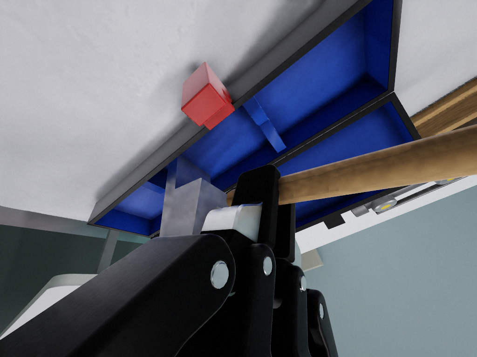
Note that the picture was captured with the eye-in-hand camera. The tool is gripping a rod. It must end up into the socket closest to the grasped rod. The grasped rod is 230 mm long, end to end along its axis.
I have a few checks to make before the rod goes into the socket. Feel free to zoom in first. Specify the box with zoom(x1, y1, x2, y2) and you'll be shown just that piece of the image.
zoom(190, 150, 290, 250)
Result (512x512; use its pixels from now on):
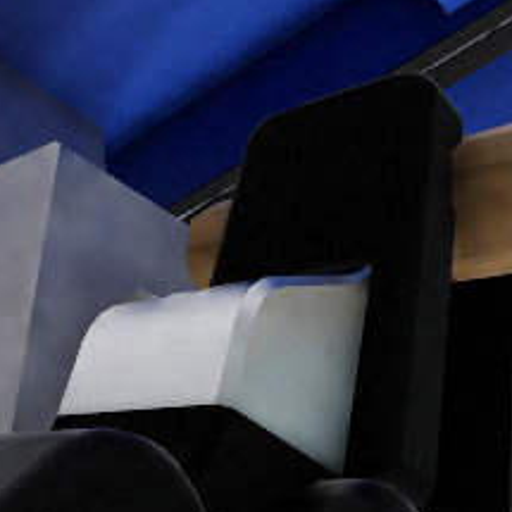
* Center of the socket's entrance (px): (150, 346)

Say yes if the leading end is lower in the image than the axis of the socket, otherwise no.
No

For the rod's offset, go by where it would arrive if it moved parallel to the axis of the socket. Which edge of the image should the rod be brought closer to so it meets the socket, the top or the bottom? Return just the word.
bottom
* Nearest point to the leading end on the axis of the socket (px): (235, 324)

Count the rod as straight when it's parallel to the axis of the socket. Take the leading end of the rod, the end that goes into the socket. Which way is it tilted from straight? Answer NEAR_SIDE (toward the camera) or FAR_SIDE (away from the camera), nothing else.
FAR_SIDE

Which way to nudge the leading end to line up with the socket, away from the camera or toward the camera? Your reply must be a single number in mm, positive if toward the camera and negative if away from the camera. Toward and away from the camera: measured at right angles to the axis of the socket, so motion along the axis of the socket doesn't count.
0.2

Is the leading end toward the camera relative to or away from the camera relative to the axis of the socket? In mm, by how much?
Away, 0.2 mm
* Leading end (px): (219, 260)
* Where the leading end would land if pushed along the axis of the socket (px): (136, 285)

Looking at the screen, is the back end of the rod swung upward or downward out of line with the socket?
downward
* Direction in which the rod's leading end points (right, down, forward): [-0.75, 0.24, 0.61]
